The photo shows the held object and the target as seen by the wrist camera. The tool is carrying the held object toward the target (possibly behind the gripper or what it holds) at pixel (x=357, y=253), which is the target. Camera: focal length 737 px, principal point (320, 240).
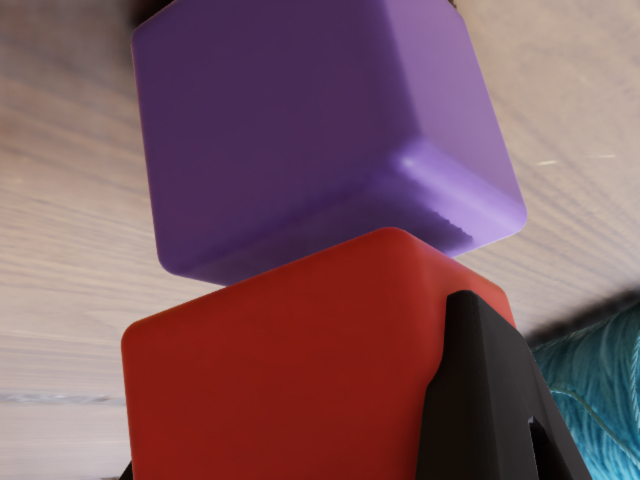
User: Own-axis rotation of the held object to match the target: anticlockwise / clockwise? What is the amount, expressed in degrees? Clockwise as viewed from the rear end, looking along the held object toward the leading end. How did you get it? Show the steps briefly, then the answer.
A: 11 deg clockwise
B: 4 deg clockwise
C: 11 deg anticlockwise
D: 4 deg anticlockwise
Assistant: Across its leading end, its midline runs from (210, 340) to (459, 254)
Matched to the target, that would run from (216, 341) to (454, 251)
So it's rolled about 4° clockwise
Answer: D

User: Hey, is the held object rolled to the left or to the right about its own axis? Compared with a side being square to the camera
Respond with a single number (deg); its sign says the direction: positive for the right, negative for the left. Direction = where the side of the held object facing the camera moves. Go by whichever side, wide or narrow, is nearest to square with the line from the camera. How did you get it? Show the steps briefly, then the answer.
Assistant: Across its leading end, its midline runs from (210, 340) to (459, 254)
Square to the camera, that would run from (182, 329) to (466, 272)
So it's rolled about 26° to the left
Answer: -26

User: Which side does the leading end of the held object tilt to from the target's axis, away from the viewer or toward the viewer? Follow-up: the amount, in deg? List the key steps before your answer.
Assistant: If it were straight, the held object would be seen about 74° from end-on
It's seen about 74° from end-on
Its rear end leans 74 - 74 = 0°
Answer: 0 deg

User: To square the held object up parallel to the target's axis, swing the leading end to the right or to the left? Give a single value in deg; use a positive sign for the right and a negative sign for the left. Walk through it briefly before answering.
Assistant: Leading end at (324, 300)
20 mm back along its center line: (353, 445)
If it were straight, that would be at (355, 444)
The difference has a component of 1.4 px to the left
At about 7.63 px/mm, that's 1.4 / 7.63 = 0.2 mm
Its rear end leans asin(0.2 / 20) = 1° that way, so its leading end points to the right
Answer: -1

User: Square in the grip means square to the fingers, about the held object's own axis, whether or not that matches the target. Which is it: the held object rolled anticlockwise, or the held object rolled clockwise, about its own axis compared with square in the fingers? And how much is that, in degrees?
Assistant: Clockwise, 7 deg
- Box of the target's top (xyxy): [156, 155, 533, 312]
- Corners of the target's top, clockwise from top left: (156, 277), (415, 155), (533, 231), (321, 312)
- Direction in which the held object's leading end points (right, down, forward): [-0.19, -0.92, 0.35]
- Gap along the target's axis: 6.3 mm
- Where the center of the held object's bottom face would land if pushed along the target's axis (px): (316, 259)
